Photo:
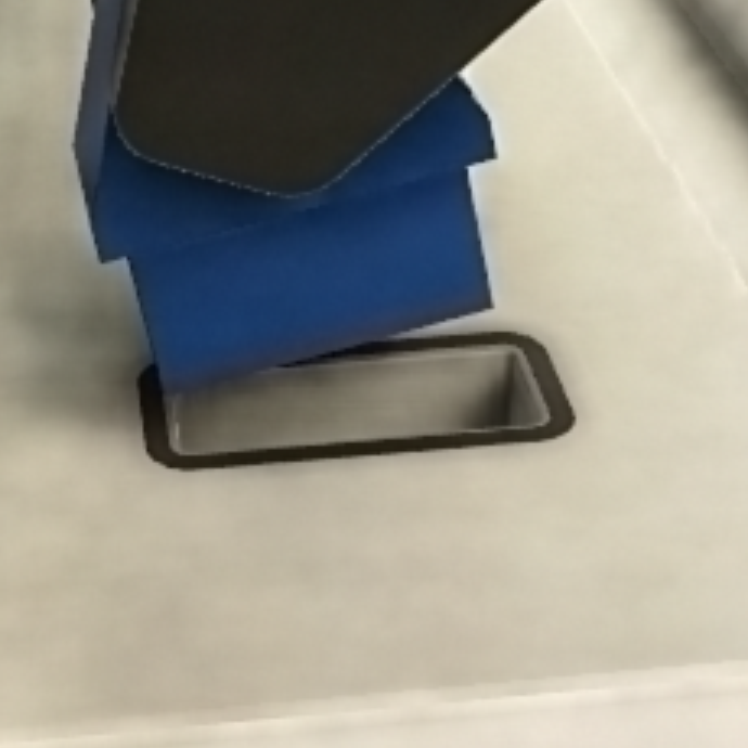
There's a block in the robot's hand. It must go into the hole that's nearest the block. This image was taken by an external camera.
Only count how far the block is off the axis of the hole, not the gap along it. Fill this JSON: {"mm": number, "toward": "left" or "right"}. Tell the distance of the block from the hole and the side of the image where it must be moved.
{"mm": 1.8, "toward": "right"}

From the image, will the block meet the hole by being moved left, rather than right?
No

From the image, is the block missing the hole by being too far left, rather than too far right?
Yes

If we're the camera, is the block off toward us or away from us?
away from us

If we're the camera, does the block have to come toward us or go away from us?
toward us

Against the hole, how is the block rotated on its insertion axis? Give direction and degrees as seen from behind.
Anticlockwise 3°

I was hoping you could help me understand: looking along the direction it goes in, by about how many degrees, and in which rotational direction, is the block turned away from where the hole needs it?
3° counterclockwise

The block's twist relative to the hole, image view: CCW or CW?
CCW

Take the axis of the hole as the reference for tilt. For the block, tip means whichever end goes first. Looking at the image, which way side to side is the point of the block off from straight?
Right

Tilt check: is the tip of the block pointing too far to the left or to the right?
right

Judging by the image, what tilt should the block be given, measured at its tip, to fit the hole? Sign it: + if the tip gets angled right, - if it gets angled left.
-11°
